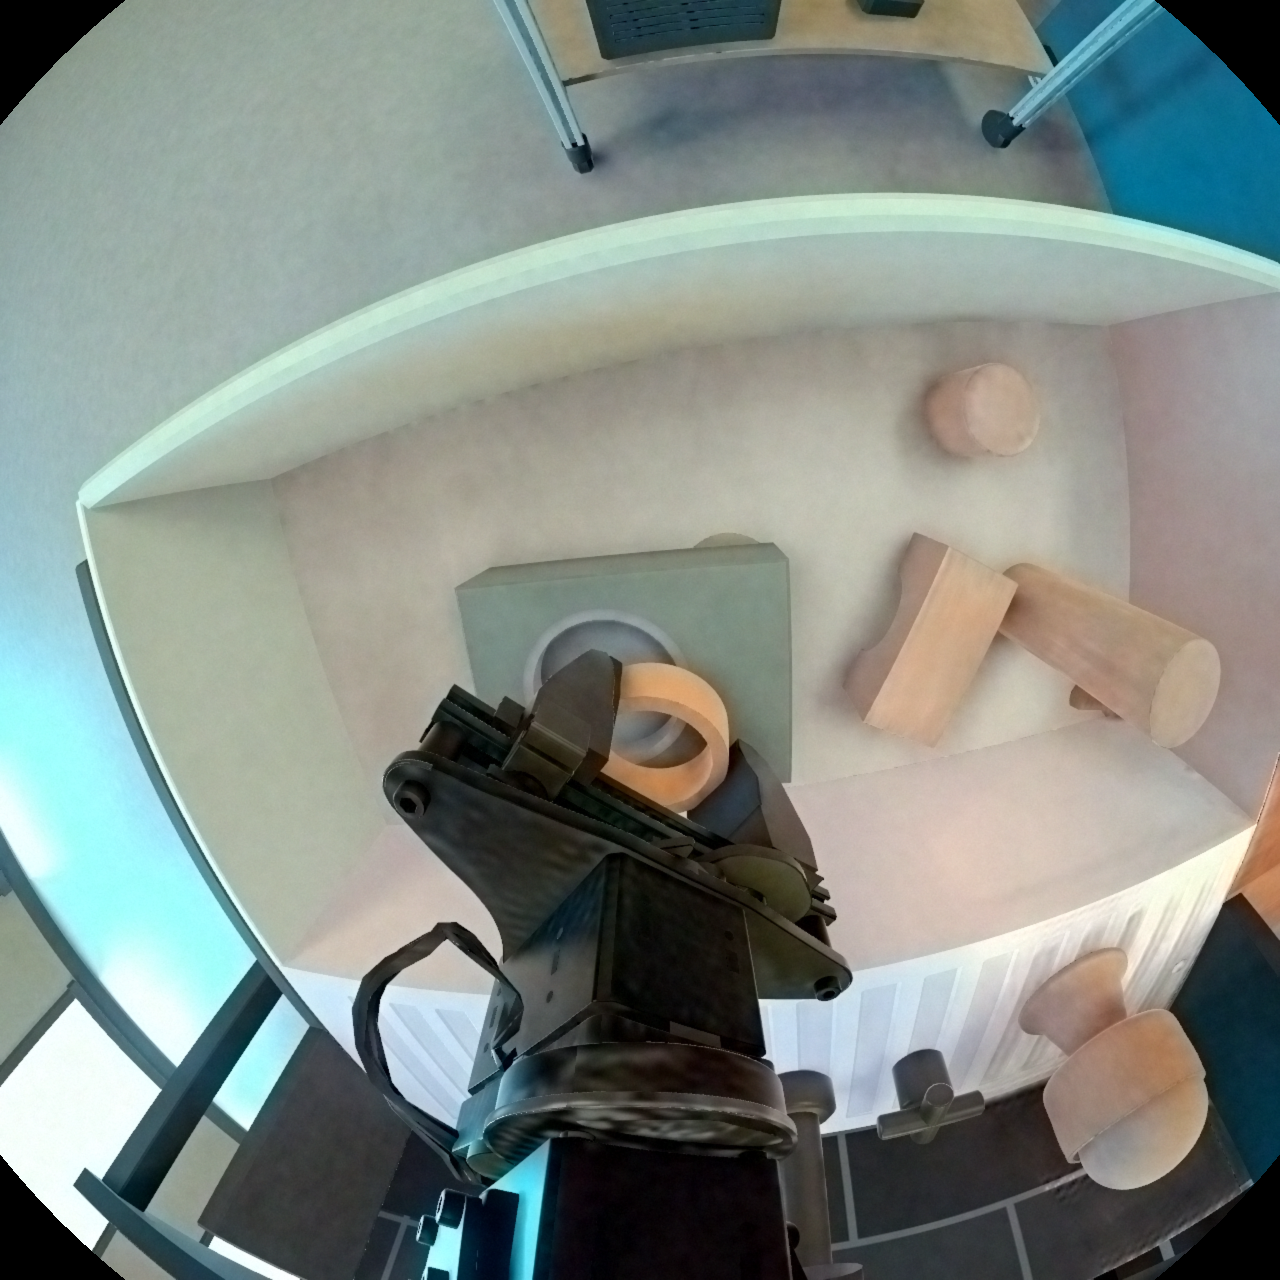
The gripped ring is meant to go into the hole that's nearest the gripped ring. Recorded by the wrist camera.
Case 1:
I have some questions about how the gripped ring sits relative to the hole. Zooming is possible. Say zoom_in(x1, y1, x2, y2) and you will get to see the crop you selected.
zoom_in(430, 480, 840, 890)
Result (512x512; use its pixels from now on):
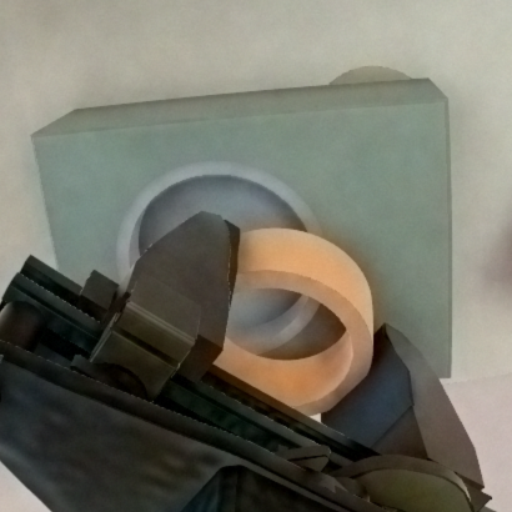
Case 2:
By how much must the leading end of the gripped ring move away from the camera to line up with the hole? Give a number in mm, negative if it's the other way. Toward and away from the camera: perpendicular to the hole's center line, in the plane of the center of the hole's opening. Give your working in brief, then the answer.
Leading end at (280, 306), hole at (220, 265)
Gap along the axis ≈ 11.6 mm
Pushed straight in, it lands at (283, 284)
Its miss has a component of 2.7 px further from the camera
Scale that way ≈ 3.83 px/mm
Offset = 2.7 / 3.83 = 0.7 mm
So: -0.7
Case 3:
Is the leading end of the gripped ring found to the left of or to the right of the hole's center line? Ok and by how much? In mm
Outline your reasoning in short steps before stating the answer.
Leading end at (280, 306), hole at (220, 265)
Gap along the axis ≈ 11.6 mm
Pushed straight in, it lands at (283, 284)
Its miss has a component of 66.3 px to the right
Scale that way ≈ 4.23 px/mm
Offset = 66.3 / 4.23 = 15.7 mm
So: Right, 15.7 mm
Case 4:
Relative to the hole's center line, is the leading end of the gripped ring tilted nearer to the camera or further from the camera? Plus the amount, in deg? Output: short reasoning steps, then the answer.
Leading end at (280, 306)
10 mm back along its center line: (276, 334)
If it were straight, that would be at (277, 327)
The difference has a component of 7.7 px further from the camera
At about 4.16 px/mm, that's 7.7 / 4.16 = 1.9 mm
Its rear end leans asin(1.9 / 10) = 11° that way, so its leading end points nearer to the camera
So: Nearer, 11°
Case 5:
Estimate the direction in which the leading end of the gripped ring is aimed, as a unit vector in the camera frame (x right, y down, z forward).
[0.11, -0.48, 0.87]
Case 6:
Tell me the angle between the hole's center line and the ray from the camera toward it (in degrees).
25°
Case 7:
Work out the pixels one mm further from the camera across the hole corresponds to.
3.8
